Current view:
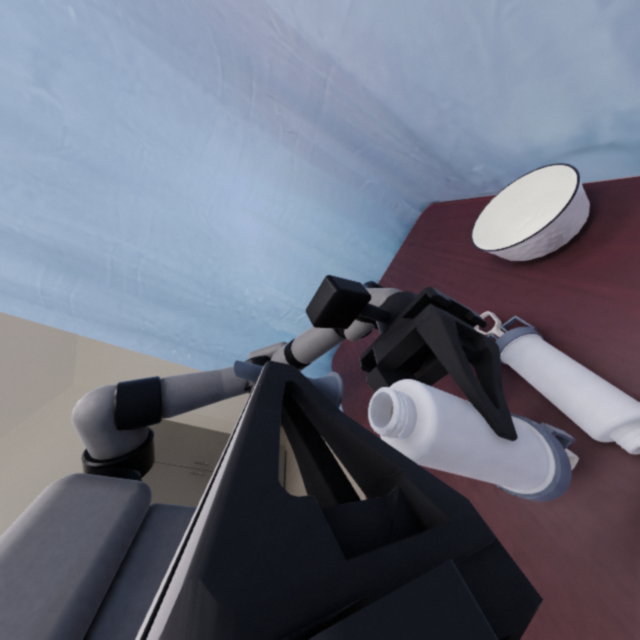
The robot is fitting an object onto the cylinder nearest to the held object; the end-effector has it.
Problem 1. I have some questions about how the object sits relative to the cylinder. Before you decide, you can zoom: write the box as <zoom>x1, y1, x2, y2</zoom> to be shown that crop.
<zoom>210, 290, 500, 580</zoom>
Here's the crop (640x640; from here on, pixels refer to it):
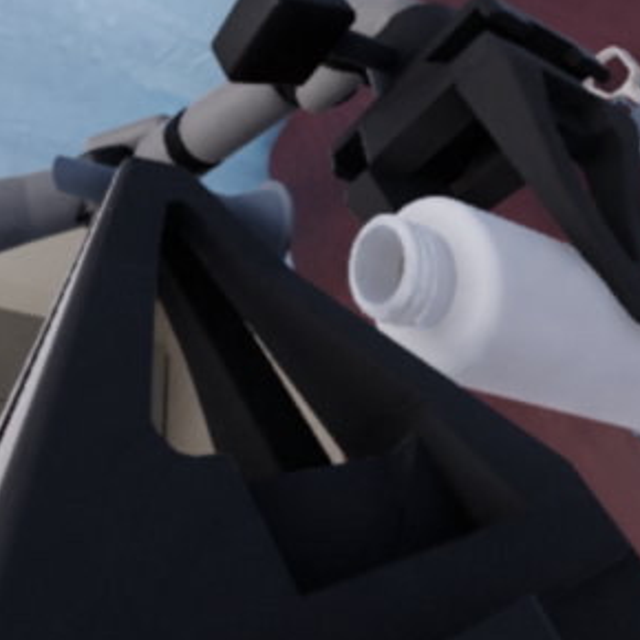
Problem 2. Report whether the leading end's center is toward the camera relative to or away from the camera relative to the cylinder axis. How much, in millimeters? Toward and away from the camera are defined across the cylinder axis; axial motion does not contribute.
Away, 0.2 mm
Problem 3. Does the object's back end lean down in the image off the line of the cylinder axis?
Yes
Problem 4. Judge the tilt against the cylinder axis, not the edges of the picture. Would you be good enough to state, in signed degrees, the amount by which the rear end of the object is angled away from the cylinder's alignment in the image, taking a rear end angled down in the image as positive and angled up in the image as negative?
+1.7°
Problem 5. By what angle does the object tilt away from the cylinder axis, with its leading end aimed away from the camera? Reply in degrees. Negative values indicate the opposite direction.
4.9
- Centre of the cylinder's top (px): [377, 263]
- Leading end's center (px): [265, 230]
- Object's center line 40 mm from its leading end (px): [97, 183]
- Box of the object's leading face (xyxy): [240, 181, 294, 283]
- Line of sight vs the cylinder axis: 51.5°
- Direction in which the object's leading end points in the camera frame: [0.86, 0.36, 0.37]
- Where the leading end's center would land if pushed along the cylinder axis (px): [376, 265]
